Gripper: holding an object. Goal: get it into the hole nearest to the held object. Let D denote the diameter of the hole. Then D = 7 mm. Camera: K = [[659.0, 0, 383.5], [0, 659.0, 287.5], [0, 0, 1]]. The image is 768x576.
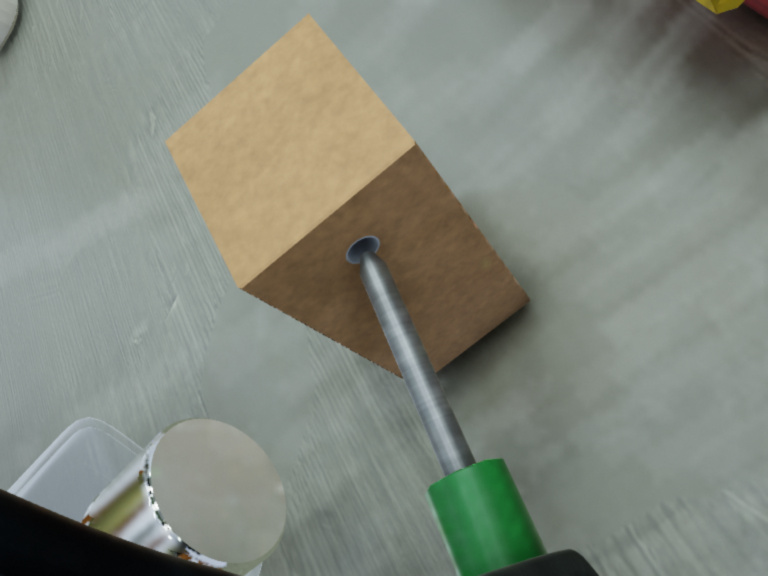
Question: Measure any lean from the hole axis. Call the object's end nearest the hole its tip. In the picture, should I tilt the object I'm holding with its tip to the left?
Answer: Yes
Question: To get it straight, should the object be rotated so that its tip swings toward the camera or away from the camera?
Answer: Away from the camera
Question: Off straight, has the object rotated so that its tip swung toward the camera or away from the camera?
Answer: Toward the camera
